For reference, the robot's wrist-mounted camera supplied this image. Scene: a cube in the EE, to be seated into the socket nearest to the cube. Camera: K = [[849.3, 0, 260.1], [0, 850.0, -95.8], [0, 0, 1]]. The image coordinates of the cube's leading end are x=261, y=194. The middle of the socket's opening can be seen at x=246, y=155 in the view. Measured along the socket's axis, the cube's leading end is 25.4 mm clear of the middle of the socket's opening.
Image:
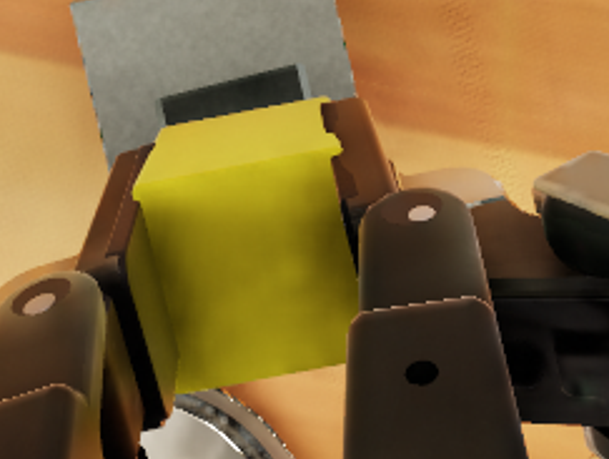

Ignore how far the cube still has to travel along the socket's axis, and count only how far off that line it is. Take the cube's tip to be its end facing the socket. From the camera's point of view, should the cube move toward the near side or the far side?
Toward the far side.
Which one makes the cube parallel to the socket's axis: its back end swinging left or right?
right
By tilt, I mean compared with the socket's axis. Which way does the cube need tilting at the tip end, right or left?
Left
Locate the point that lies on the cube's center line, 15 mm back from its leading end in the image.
x=259, y=231
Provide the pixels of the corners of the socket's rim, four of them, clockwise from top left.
x=153, y=99, x=303, y=61, x=337, y=209, x=188, y=249
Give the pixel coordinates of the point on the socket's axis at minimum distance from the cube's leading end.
x=257, y=200
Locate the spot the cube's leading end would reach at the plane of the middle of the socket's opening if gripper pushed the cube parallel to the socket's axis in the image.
x=249, y=150
